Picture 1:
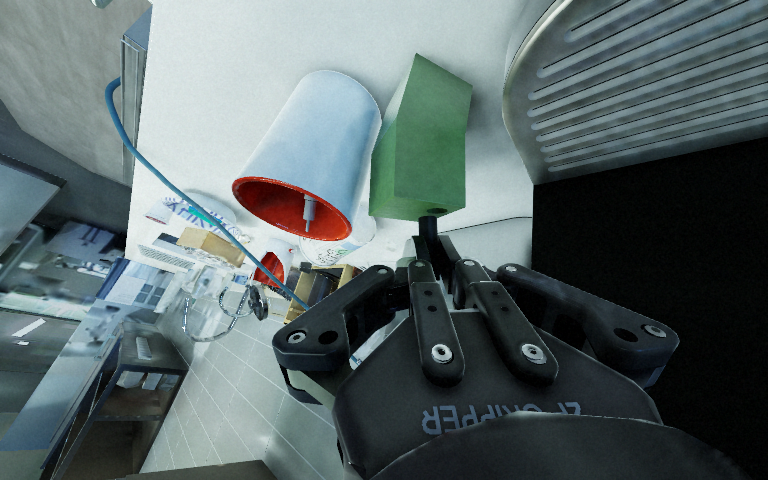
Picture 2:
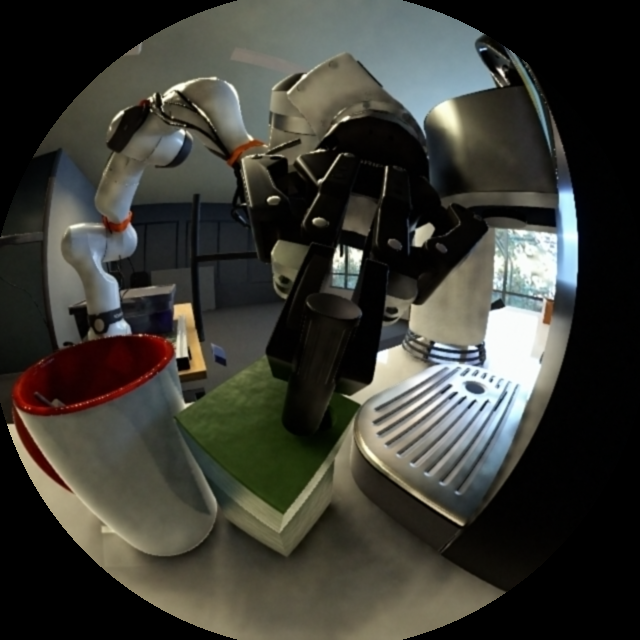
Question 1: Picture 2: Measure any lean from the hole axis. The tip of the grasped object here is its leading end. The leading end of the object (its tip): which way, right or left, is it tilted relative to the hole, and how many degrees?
Left, 3.2°
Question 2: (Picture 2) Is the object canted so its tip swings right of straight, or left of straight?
Left
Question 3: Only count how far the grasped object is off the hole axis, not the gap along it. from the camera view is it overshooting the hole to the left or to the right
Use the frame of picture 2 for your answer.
to the left
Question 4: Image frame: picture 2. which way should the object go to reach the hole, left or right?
right
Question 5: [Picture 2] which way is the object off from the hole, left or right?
left
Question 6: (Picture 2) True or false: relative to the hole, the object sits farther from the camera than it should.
False
